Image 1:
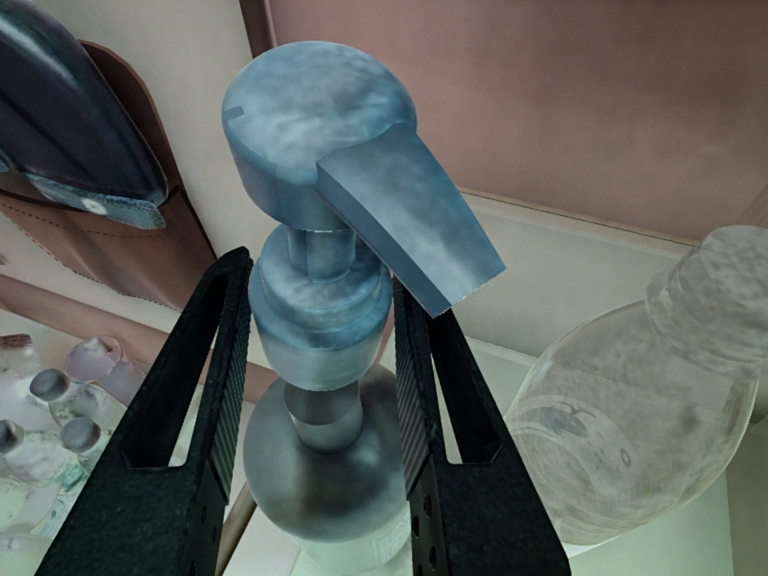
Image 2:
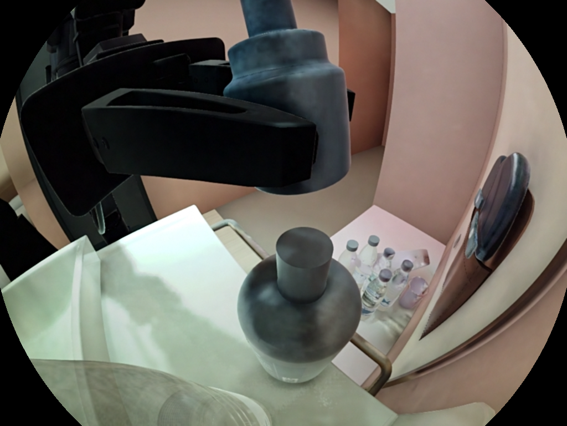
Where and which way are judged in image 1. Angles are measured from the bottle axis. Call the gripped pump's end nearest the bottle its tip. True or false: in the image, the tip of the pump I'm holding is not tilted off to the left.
False

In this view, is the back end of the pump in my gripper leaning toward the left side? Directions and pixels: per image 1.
No

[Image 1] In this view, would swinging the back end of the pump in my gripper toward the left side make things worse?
No

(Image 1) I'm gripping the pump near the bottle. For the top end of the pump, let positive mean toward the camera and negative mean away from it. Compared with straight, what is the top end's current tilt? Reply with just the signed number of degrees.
9

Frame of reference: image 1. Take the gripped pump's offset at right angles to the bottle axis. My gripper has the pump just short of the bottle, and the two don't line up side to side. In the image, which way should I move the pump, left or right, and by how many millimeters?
Left, 4.0 mm

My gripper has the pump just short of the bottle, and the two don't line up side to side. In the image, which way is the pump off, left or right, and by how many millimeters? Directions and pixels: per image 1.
Right, 4.0 mm

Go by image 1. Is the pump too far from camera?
No
